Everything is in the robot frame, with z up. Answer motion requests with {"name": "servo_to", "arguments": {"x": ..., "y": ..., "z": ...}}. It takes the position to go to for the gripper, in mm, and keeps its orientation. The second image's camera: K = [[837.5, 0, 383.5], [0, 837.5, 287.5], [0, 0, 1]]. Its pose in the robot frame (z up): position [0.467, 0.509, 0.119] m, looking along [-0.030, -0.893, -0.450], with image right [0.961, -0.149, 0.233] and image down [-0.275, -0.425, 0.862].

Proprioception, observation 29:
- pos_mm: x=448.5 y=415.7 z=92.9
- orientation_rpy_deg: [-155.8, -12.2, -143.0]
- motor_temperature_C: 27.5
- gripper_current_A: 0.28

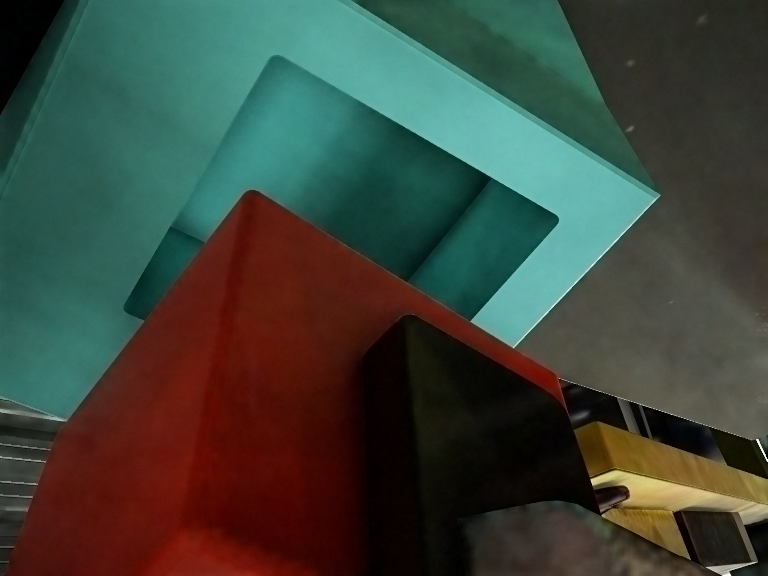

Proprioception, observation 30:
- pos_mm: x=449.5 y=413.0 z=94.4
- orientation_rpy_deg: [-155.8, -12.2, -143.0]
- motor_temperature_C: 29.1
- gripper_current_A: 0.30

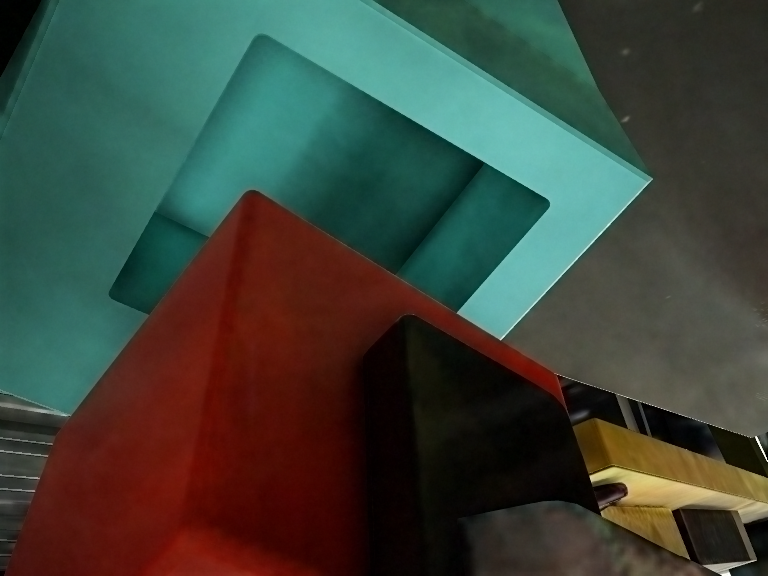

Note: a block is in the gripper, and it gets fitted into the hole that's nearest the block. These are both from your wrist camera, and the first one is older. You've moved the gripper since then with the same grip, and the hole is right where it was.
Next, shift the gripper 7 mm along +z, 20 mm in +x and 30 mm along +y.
{"name": "servo_to", "arguments": {"x": 469.5, "y": 443.0, "z": 101.4}}
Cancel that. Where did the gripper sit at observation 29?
x=448.5 y=415.7 z=92.9
